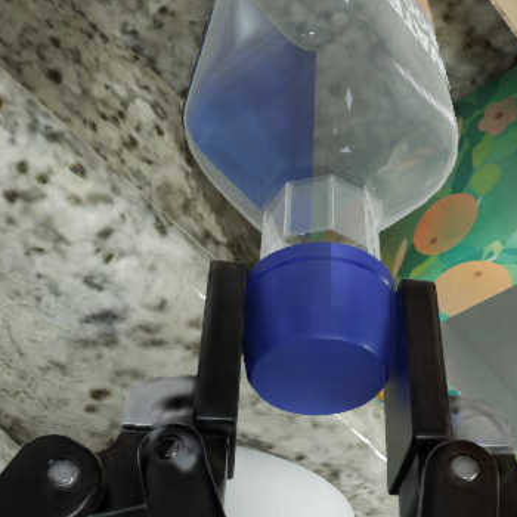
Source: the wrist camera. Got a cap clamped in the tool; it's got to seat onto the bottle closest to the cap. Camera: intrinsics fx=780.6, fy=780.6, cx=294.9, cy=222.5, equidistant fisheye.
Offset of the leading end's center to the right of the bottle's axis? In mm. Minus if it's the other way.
-1
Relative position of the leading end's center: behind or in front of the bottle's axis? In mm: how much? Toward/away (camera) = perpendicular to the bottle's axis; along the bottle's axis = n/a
0 mm
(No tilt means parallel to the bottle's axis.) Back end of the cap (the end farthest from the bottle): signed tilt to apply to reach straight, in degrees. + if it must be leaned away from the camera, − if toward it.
-3.4°
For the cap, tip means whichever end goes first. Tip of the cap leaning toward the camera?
Yes
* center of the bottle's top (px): (320, 271)
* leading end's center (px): (318, 293)
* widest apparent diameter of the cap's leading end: 155 px
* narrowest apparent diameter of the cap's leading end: 102 px
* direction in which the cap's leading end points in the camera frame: [0.01, -0.68, 0.73]
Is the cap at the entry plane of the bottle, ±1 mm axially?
no
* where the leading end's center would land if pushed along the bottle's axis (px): (318, 270)
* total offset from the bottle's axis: 1 mm
